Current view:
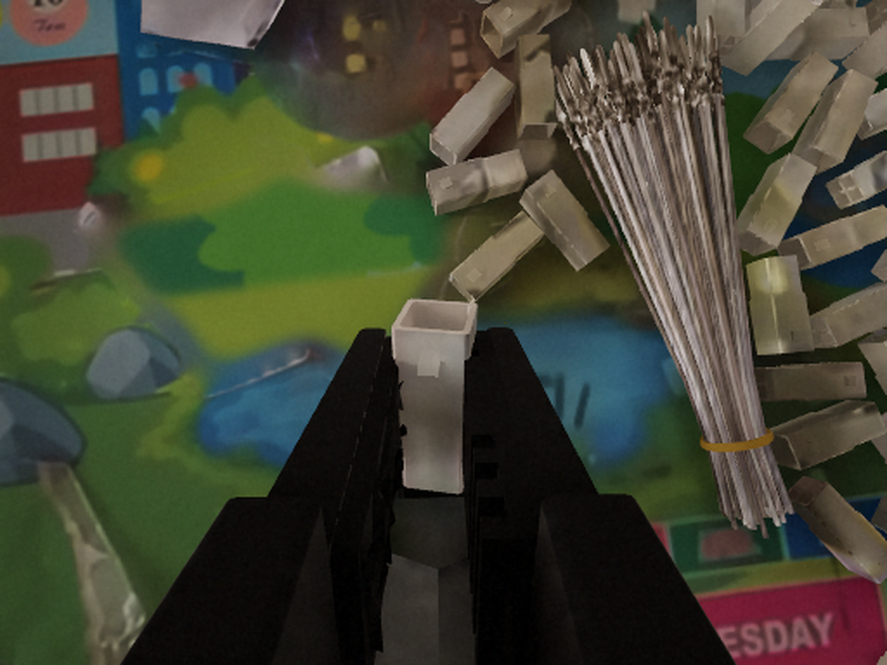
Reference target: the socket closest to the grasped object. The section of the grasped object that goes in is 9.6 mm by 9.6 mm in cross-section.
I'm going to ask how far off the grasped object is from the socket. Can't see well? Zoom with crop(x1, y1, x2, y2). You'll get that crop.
crop(260, 260, 640, 640)
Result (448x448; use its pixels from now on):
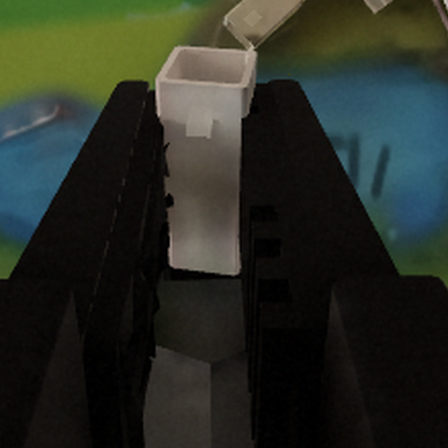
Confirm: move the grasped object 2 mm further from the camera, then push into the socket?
No. Tilt the grasped object's rear end 17 deg further from the camera, pivoting on its leading end. Turn it 11 deg anticlockwise, as seen from its rear end. Then make that move, and guide it straight in.
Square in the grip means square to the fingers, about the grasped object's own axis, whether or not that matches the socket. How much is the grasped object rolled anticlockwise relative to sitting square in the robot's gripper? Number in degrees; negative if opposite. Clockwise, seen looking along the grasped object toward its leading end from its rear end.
-10
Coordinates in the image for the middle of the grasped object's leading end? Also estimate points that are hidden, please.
(209, 246)
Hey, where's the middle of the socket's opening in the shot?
(207, 256)
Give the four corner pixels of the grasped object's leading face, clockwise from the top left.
(184, 220), (247, 227), (238, 276), (168, 267)
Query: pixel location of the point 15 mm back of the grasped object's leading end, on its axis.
(209, 150)
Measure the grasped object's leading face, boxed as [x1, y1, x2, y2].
[168, 220, 247, 276]
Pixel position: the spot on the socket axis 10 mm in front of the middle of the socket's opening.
(206, 186)
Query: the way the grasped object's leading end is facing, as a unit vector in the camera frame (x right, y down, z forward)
[0.00, 0.89, 0.45]
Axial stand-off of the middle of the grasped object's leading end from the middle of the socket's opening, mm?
3 mm
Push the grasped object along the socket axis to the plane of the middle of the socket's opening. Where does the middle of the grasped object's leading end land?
(210, 264)
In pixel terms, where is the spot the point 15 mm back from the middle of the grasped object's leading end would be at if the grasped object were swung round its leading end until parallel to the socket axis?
(208, 134)
